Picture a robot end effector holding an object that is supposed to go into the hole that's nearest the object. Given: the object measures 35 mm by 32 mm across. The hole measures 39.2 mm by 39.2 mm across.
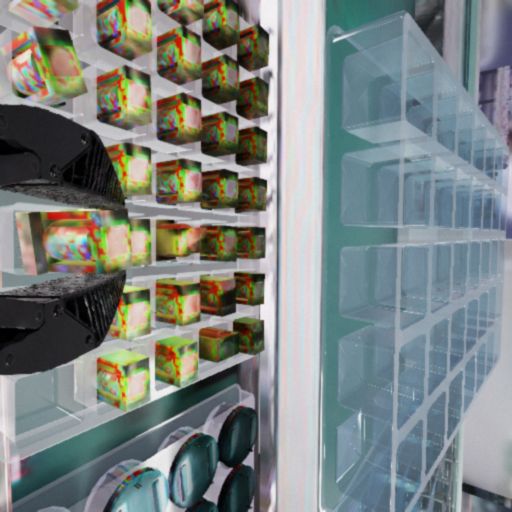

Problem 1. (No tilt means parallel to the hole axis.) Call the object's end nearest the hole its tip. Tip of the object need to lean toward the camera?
No

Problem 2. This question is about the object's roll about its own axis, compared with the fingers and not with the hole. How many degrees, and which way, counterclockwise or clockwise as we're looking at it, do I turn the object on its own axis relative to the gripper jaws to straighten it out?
7.6 degrees clockwise

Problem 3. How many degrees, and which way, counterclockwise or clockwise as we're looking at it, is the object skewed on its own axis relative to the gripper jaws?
7.6 degrees counterclockwise

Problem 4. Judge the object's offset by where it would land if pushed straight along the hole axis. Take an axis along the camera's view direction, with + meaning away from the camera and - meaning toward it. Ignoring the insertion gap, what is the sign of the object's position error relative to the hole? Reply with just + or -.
-

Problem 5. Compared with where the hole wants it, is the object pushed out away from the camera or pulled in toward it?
Pulled in

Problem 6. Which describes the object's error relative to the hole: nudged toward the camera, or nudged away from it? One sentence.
It's nudged toward the camera.

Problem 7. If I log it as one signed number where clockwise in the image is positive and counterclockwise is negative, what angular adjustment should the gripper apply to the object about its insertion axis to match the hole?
8.5°
